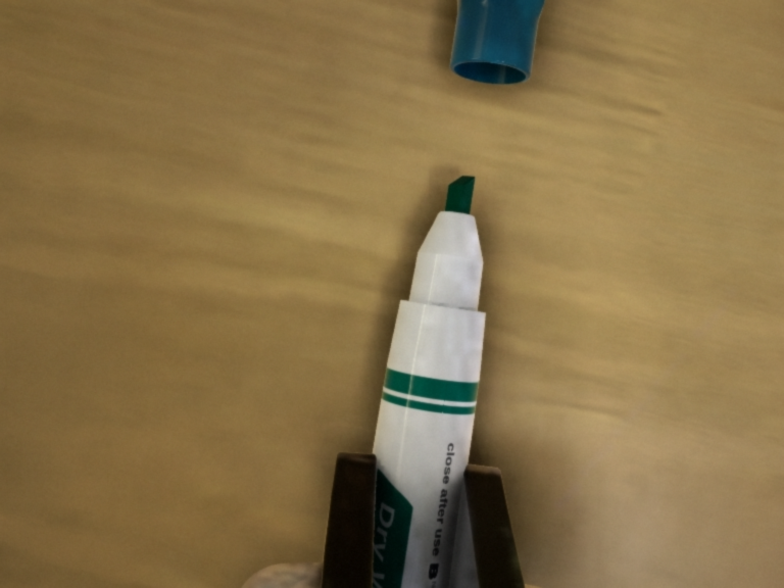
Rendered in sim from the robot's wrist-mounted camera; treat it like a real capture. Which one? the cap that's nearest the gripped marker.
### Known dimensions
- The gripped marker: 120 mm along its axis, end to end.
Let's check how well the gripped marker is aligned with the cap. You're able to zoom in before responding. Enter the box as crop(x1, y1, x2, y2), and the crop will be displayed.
crop(340, 10, 660, 330)
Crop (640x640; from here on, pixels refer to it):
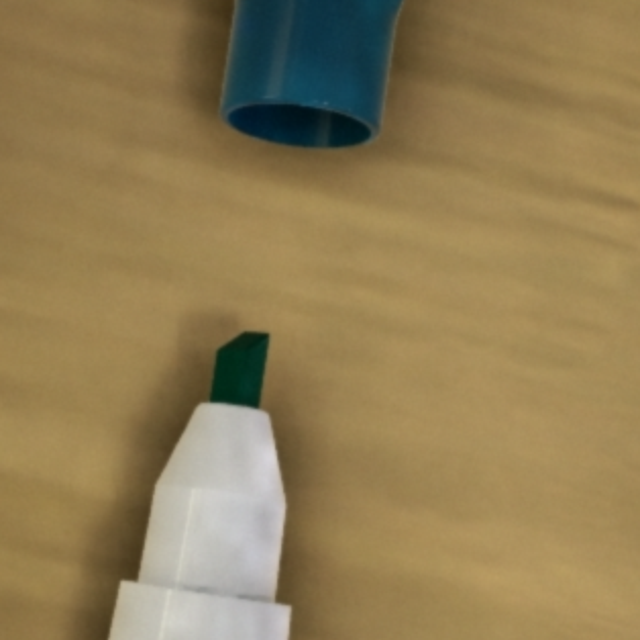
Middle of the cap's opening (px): (298,126)
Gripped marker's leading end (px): (250,328)
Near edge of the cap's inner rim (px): (302,105)
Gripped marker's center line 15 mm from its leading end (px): (225,490)
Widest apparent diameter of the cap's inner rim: 145 px
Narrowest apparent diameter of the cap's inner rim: 41 px
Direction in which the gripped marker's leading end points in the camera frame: [0.15, -0.99, 0.00]
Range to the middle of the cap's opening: 14.9 cm
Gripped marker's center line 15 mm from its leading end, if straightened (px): (226,491)
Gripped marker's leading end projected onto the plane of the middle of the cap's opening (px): (279,130)
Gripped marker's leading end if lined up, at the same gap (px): (269,327)

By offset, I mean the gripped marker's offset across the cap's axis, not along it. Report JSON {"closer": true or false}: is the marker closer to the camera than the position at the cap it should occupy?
{"closer": false}

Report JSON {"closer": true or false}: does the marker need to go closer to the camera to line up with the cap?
{"closer": true}

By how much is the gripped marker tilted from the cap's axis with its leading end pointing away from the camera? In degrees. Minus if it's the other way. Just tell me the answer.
1

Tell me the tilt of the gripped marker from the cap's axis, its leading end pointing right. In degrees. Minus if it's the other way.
0
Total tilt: 1°
